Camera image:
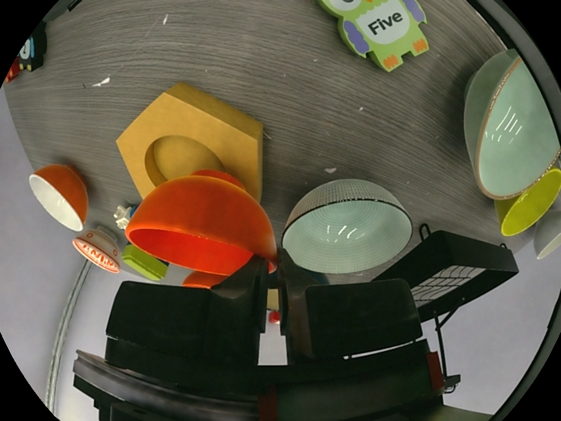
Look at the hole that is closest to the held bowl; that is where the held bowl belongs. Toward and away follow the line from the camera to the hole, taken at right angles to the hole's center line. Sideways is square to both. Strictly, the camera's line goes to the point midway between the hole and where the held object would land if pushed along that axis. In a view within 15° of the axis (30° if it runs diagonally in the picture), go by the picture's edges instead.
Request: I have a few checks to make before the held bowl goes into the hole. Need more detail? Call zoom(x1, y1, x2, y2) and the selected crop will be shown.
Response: zoom(100, 70, 360, 330)
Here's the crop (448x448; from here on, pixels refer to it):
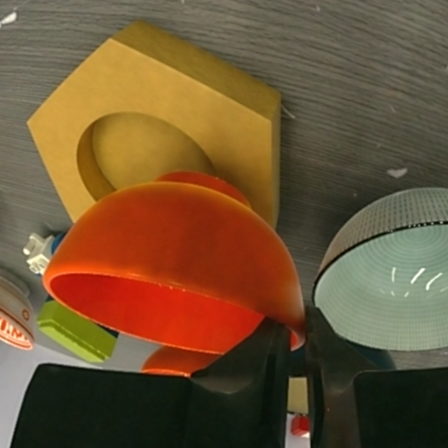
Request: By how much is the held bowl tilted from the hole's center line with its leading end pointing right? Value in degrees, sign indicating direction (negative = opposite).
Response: -7
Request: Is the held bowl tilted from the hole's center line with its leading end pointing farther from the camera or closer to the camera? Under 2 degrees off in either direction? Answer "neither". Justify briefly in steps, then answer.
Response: If it were straight, the held bowl would be seen about 48° from end-on
It's seen about 59° from end-on
Its rear end leans 59 - 48 = 11° farther from the camera, so its leading end points closer to the camera
=> closer
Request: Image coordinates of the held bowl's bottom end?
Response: (199, 203)
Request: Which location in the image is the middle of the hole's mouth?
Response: (144, 182)
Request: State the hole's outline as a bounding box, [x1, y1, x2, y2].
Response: [76, 111, 221, 236]
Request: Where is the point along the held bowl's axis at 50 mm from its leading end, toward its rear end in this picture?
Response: (175, 303)
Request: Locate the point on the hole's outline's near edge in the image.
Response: (170, 123)
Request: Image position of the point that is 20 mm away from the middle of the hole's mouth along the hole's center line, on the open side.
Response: (128, 210)
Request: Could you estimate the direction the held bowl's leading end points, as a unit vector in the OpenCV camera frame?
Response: [0.07, -0.88, 0.47]
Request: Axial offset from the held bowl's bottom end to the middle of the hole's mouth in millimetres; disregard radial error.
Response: 5.4 mm
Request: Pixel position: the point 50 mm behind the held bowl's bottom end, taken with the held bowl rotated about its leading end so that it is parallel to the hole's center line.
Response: (165, 291)
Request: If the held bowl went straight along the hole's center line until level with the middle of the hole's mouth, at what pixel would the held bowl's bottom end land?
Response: (202, 196)
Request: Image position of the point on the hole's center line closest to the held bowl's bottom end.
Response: (140, 189)
